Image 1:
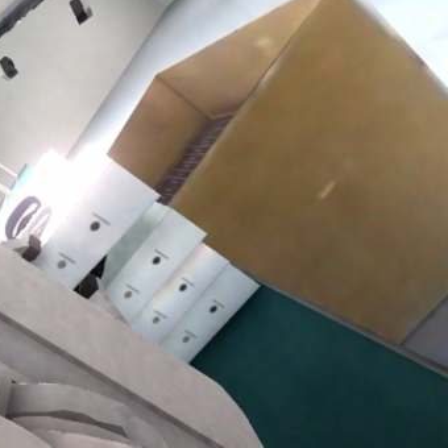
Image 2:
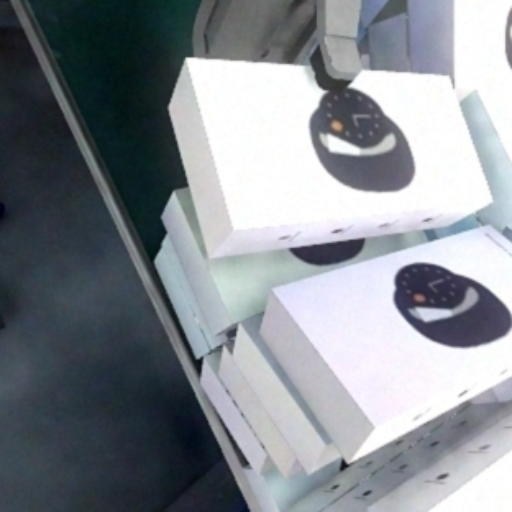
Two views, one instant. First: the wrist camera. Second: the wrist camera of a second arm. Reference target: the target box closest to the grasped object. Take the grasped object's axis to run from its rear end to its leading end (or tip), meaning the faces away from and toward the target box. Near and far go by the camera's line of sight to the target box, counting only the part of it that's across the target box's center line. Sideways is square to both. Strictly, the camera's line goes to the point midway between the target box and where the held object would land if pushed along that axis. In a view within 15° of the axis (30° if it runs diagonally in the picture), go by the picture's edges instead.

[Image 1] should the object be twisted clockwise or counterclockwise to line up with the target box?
counterclockwise
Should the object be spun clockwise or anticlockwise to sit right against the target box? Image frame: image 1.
anticlockwise
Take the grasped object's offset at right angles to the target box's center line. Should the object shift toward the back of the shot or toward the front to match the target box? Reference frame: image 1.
Toward the back
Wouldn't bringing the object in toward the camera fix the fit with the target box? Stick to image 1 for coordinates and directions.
No
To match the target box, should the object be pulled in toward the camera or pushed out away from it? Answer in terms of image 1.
Pushed out
